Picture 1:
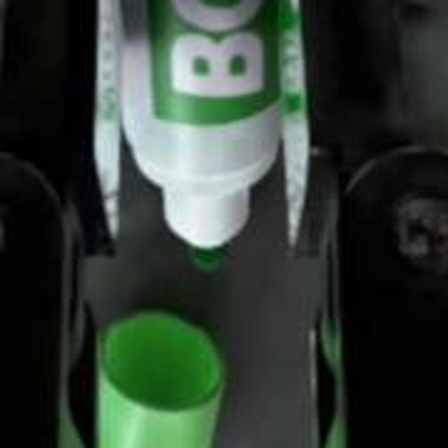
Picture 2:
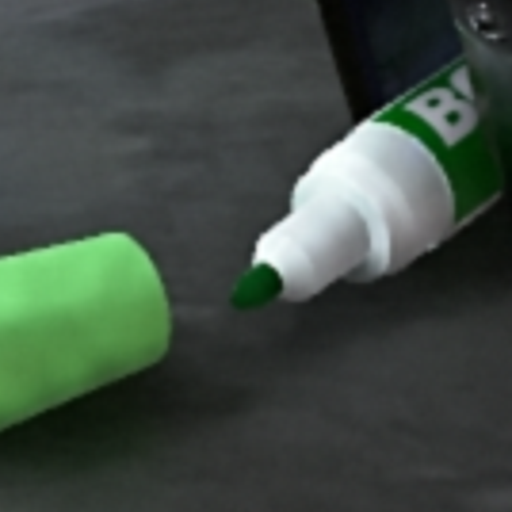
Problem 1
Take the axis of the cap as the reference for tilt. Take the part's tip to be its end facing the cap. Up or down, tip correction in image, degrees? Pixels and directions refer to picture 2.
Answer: Up 14°
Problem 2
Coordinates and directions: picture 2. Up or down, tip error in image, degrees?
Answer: Down 14°
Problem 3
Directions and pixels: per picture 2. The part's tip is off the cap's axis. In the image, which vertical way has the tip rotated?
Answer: Down
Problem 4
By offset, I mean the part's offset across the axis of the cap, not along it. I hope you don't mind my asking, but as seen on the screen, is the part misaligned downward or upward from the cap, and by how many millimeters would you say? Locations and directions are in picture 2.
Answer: Downward, 4 mm
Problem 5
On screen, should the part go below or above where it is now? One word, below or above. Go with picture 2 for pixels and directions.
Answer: above
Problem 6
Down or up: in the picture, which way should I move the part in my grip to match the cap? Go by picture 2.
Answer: up
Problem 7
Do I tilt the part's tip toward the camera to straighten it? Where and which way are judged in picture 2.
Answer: No.
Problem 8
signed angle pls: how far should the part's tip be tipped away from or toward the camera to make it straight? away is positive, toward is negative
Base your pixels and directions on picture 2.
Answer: +5°
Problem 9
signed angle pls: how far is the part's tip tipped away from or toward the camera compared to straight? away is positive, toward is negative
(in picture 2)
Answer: -5°
